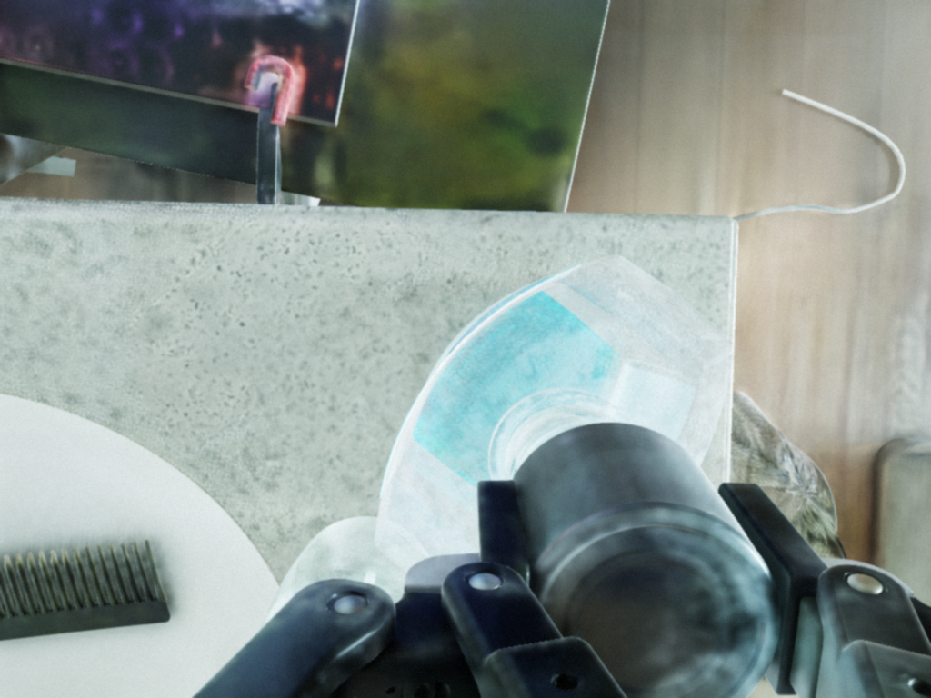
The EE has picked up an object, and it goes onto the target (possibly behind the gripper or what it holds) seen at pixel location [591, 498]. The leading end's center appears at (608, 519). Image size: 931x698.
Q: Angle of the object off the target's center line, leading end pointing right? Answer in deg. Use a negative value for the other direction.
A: +1
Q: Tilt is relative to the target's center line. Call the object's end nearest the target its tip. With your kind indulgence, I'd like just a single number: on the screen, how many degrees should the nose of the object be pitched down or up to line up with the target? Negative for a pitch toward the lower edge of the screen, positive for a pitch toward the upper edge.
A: -9°
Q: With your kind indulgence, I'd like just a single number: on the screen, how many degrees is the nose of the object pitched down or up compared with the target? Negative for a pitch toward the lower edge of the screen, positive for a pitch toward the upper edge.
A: +9°
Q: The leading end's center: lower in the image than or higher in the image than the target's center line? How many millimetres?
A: 0.3 mm higher
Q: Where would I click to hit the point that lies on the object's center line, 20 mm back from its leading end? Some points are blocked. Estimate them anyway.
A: (626, 564)
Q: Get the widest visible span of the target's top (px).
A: 154
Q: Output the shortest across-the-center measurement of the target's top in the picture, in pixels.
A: 149
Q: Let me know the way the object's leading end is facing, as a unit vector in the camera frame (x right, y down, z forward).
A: [0.00, -0.21, 0.98]
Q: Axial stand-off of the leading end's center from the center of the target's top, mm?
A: 20.0 mm
